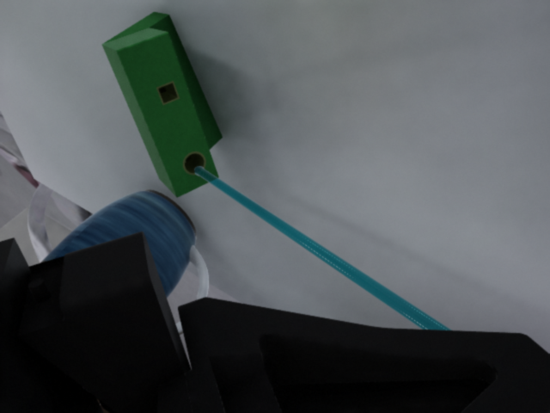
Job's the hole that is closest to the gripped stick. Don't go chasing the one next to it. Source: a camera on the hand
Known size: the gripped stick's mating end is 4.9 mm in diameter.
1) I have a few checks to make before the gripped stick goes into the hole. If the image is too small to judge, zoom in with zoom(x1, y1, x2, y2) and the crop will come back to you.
zoom(160, 110, 260, 210)
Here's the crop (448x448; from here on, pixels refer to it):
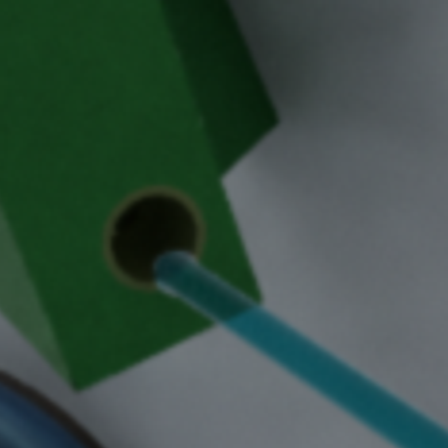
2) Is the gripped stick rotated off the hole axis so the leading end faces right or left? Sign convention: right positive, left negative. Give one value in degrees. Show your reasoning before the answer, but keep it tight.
Leading end at (167, 266)
50 mm back along its center line: (392, 417)
If it were straight, that would be at (364, 430)
The difference has a component of 28.9 px right
At about 10.12 px/mm, that's 28.9 / 10.12 = 2.9 mm
Its back end leans asin(2.9 / 50) = 3° that way, so its leading end points left
Final answer: -3
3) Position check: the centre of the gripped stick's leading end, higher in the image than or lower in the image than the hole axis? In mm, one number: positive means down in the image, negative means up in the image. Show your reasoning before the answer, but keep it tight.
Leading end at (167, 266), hole at (154, 239)
Gap along the axis ≈ 0.8 mm
Pushed straight in, it lands at (165, 264)
Its miss has a component of 26.9 px down in the image
Scale that way ≈ 8.73 px/mm
Offset = 26.9 / 8.73 = 3.1 mm
Final answer: 3.1
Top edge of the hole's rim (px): (151, 194)
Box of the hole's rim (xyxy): [111, 194, 197, 282]
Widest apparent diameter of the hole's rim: 91 px
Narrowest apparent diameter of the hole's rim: 82 px
